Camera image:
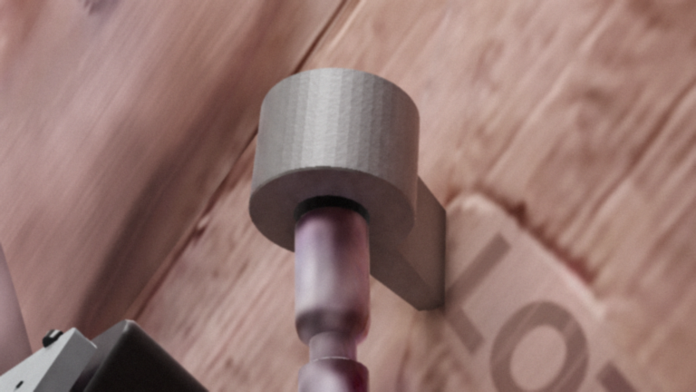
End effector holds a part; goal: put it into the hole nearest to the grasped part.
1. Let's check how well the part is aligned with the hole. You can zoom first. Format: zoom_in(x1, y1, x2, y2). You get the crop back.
zoom_in(220, 132, 480, 392)
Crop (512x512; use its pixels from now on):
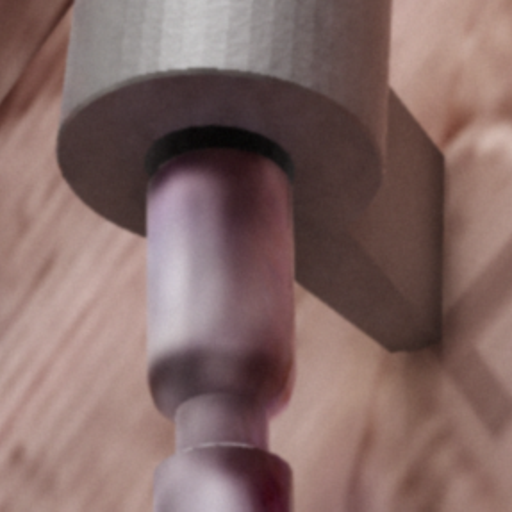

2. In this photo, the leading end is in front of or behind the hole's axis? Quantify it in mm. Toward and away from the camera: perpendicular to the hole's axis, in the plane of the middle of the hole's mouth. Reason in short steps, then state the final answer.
Leading end at (219, 183), hole at (219, 167)
Gap along the axis ≈ 3.5 mm
Pushed straight in, it lands at (221, 160)
Its miss has a component of 8.1 px toward the viewer
Scale that way ≈ 4.41 px/mm
Offset = 8.1 / 4.41 = 1.8 mm
=> 1.8 mm in front

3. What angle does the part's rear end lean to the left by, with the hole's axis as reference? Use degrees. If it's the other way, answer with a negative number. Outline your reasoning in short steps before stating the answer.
Leading end at (219, 183)
30 mm back along its center line: (221, 401)
If it were straight, that would be at (200, 398)
The difference has a component of 20.6 px to the right
At about 8.53 px/mm, that's 20.6 / 8.53 = 2.4 mm
Its rear end leans asin(2.4 / 30) = 5° that way, so its leading end points to the left
=> -5

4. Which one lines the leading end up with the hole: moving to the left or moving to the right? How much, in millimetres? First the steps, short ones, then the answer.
Leading end at (219, 183), hole at (219, 167)
Gap along the axis ≈ 3.5 mm
Pushed straight in, it lands at (221, 160)
Its miss has a component of 1.0 px to the right
Scale that way ≈ 8.04 px/mm
Offset = 1.0 / 8.04 = 0.1 mm
=> 0.1 mm left

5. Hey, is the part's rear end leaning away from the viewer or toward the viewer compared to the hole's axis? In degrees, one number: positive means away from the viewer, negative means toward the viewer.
1

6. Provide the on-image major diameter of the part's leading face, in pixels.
143

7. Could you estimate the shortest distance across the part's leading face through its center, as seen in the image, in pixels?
75

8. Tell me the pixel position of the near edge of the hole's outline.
(223, 125)

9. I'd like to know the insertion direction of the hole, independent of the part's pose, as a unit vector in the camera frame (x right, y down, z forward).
[0.07, -0.83, 0.56]

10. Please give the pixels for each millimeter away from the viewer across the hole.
4.4

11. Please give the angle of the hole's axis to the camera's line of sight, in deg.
57

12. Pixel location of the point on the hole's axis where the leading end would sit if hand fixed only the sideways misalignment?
(217, 191)
